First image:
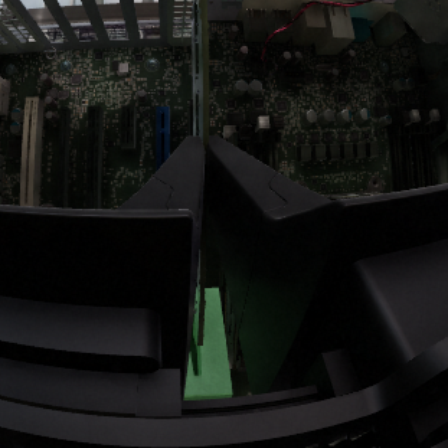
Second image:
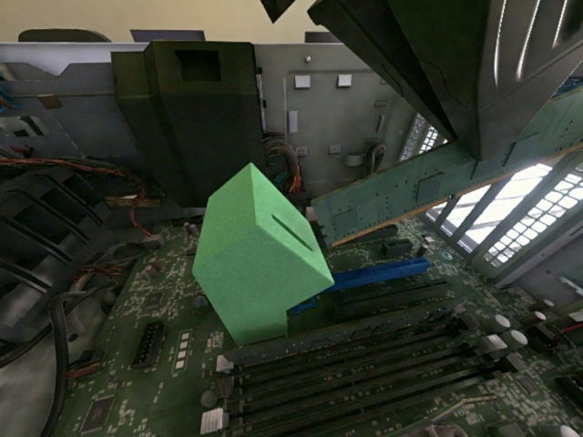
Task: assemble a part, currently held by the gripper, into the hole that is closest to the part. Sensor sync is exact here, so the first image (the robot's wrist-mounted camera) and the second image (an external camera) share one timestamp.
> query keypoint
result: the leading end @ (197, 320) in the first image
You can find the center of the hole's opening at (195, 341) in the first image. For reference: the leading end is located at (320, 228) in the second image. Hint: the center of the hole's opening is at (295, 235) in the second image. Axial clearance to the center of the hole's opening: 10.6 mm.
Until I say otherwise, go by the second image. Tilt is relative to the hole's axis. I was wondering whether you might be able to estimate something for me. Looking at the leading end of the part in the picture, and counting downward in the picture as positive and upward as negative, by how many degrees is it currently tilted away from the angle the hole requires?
-11°

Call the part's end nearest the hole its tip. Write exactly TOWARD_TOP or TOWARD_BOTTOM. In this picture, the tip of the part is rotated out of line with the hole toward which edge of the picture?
TOWARD_TOP

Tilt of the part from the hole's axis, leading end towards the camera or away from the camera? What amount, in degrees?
towards, 12°

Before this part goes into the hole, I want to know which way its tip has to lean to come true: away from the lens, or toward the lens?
Away from the lens

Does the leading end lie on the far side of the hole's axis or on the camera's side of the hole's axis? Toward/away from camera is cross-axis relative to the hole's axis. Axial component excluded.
far side

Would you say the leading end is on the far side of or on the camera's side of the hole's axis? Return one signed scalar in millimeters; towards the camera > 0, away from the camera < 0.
-2.5
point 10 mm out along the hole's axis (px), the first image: (196, 329)
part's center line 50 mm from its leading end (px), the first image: (200, 203)
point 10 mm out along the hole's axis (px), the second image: (314, 223)
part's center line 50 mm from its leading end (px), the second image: (432, 182)
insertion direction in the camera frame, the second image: [-0.80, 0.55, 0.25]
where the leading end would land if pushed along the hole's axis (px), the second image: (300, 240)
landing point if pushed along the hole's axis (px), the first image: (195, 334)

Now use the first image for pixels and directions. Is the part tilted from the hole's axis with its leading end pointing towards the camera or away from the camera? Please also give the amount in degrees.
towards, 16°

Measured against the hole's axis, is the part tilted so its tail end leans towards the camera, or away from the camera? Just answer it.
away
